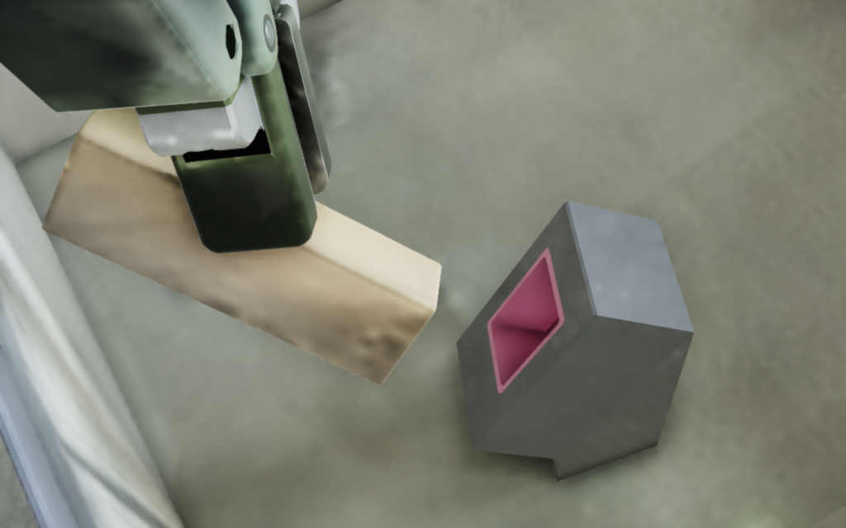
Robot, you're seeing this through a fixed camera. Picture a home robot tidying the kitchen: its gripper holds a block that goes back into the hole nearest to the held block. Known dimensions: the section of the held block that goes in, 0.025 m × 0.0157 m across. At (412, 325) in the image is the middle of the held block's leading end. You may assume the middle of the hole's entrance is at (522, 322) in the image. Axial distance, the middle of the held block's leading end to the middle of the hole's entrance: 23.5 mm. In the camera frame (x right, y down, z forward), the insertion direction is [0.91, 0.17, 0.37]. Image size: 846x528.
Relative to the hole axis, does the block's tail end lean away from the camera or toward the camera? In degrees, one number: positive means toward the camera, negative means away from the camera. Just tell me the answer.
-7.6
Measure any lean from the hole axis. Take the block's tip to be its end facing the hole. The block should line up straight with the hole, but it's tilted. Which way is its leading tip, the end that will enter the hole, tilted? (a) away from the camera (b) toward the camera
b
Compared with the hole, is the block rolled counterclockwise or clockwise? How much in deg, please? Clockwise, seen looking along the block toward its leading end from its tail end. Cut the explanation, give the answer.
Counterclockwise, 9.5°
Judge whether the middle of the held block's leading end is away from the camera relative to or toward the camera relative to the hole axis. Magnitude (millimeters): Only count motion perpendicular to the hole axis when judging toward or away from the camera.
Away, 4 mm
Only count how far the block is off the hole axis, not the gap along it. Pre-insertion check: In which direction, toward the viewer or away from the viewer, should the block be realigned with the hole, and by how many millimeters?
Toward the viewer, 4 mm
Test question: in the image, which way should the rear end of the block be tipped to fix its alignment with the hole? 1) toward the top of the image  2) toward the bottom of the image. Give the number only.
2
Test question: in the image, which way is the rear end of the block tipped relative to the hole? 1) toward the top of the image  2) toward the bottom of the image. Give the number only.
1
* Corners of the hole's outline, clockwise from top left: (545, 255), (560, 321), (501, 387), (490, 323)
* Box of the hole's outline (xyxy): [490, 255, 560, 387]
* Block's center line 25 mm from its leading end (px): (304, 275)
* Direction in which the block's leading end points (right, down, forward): [0.88, 0.43, 0.23]
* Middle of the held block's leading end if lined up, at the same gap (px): (422, 306)
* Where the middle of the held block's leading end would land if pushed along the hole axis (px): (510, 341)
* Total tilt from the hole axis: 17.3°
